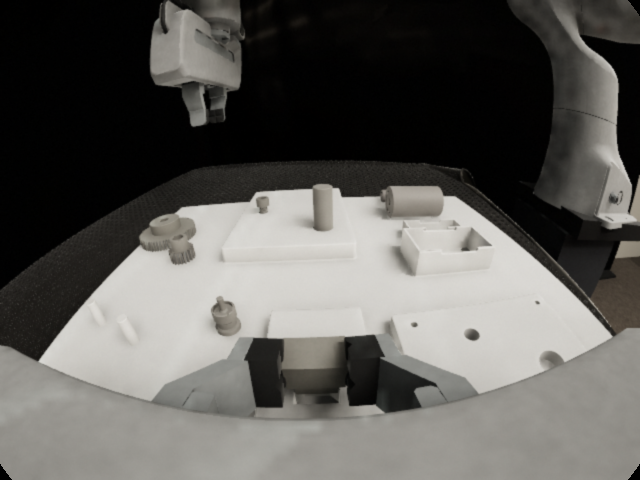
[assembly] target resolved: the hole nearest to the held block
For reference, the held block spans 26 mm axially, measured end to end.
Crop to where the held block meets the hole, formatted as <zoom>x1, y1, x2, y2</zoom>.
<zoom>260, 330, 370, 440</zoom>
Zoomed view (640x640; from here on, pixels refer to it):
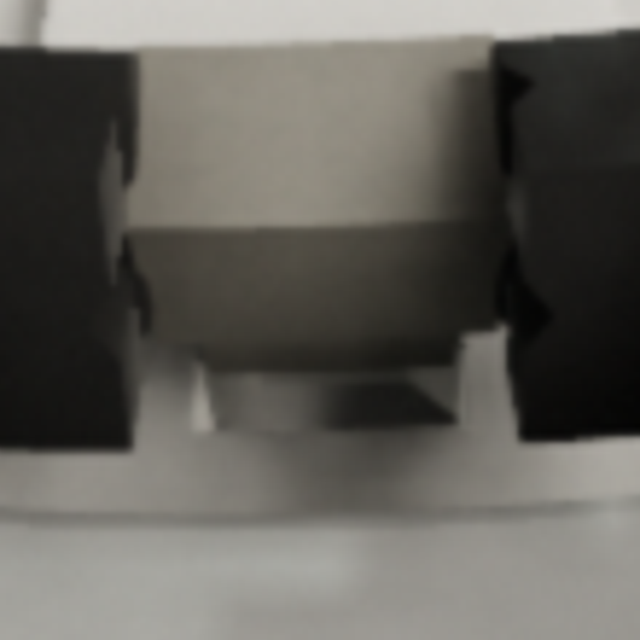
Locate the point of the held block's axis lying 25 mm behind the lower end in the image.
(316, 138)
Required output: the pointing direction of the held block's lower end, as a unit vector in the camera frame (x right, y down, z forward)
[0.02, 0.82, 0.57]
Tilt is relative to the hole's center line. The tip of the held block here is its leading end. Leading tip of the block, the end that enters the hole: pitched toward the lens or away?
Away
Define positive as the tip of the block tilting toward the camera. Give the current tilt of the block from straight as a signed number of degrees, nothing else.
-8
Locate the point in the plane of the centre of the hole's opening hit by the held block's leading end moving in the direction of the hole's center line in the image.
(331, 351)
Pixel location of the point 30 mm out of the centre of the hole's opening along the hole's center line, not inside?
(307, 105)
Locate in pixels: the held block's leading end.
(328, 320)
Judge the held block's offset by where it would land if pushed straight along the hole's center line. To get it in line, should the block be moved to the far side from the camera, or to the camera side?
To the camera side, 2 mm.
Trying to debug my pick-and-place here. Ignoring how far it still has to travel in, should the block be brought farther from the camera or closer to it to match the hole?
Closer
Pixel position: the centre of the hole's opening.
(329, 369)
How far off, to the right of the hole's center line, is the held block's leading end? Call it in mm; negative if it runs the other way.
0
